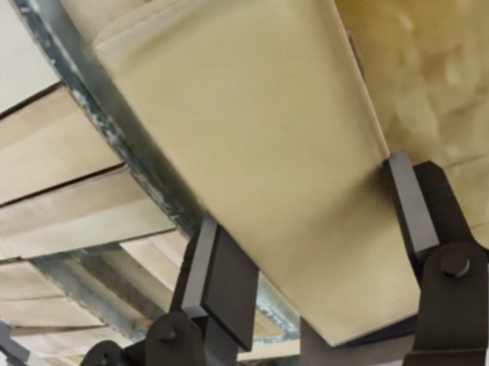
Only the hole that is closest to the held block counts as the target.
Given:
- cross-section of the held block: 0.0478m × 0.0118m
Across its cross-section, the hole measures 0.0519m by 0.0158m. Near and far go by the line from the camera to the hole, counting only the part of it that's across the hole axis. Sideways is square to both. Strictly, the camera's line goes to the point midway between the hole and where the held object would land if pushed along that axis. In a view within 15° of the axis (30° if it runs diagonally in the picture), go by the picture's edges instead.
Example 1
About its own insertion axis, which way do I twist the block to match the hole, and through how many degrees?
Clockwise, through 12 degrees.

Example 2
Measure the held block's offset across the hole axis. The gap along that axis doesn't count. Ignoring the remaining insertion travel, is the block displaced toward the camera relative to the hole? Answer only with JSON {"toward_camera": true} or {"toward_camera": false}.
{"toward_camera": false}

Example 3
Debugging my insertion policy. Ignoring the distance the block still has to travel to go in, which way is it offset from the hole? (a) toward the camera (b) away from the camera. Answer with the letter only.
b

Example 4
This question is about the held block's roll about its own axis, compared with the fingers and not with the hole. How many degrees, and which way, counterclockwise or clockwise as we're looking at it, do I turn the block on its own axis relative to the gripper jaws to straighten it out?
8 degrees clockwise

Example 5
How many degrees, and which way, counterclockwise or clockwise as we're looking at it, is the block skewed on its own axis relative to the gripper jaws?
8 degrees counterclockwise
